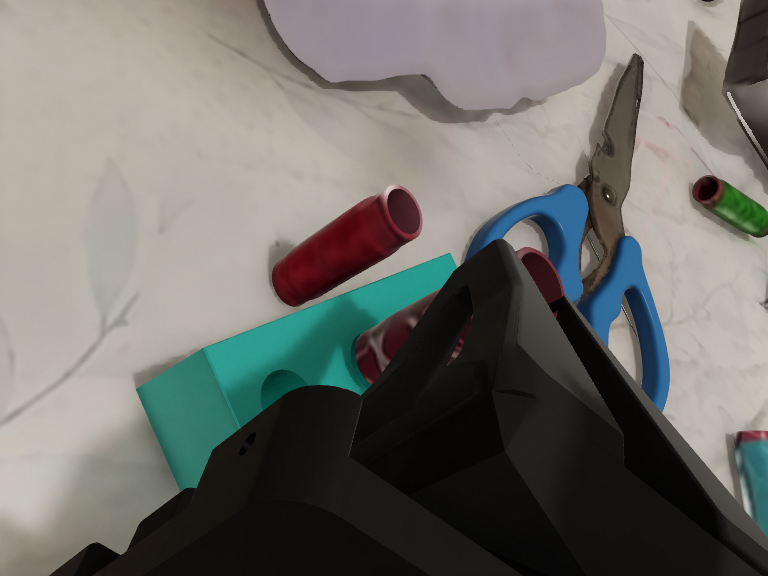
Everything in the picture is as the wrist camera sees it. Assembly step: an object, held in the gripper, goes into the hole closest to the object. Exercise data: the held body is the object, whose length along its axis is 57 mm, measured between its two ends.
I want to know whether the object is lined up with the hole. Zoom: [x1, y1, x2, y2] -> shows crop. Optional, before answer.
[300, 310, 420, 430]
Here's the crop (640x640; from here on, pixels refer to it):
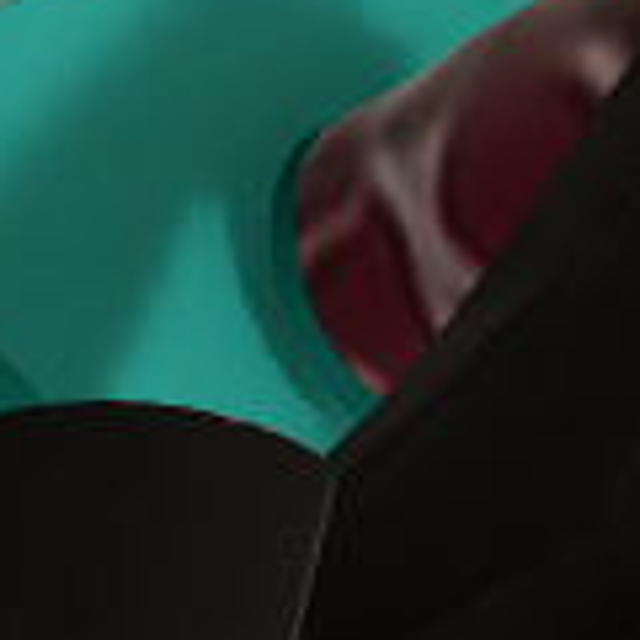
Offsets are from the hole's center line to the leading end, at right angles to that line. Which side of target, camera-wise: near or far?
Near.
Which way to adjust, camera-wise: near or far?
Far.
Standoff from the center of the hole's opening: 4 mm
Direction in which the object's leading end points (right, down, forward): [-0.58, 0.34, 0.74]
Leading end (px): (409, 272)
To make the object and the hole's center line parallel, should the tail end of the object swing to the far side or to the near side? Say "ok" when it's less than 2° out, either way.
ok
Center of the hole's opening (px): (402, 286)
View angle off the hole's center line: 39°
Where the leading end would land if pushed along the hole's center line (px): (360, 293)
